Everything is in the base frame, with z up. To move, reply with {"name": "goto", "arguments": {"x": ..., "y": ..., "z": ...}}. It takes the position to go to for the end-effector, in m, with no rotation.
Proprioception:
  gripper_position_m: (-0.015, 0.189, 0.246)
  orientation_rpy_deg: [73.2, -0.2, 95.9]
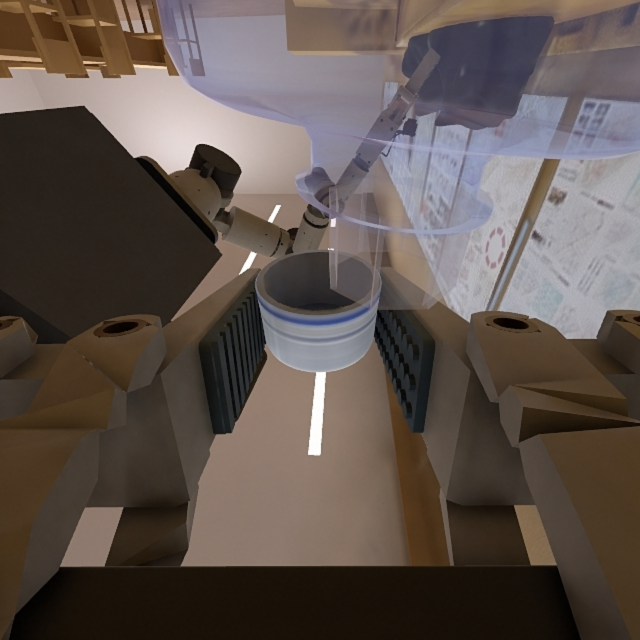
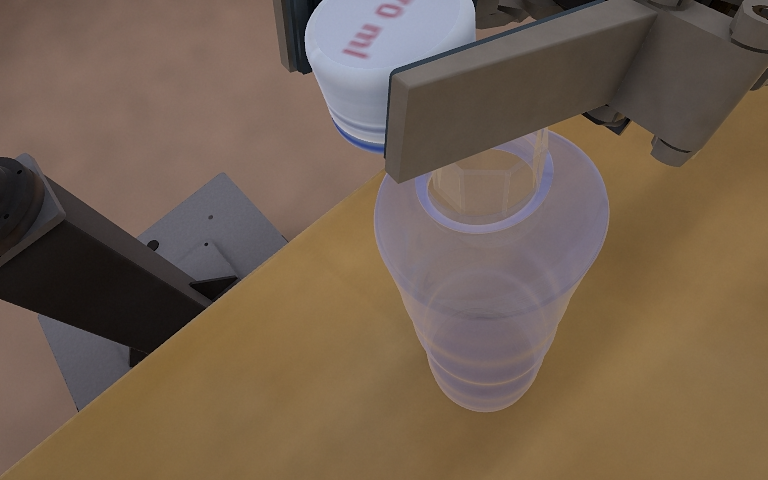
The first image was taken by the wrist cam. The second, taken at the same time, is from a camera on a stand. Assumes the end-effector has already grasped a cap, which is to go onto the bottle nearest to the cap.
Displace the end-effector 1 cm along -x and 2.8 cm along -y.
{"name": "goto", "arguments": {"x": -0.025, "y": 0.161, "z": 0.246}}

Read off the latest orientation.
[73.2, -0.2, 95.9]

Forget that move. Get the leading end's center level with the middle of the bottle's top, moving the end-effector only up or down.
{"name": "goto", "arguments": {"x": -0.015, "y": 0.189, "z": 0.239}}
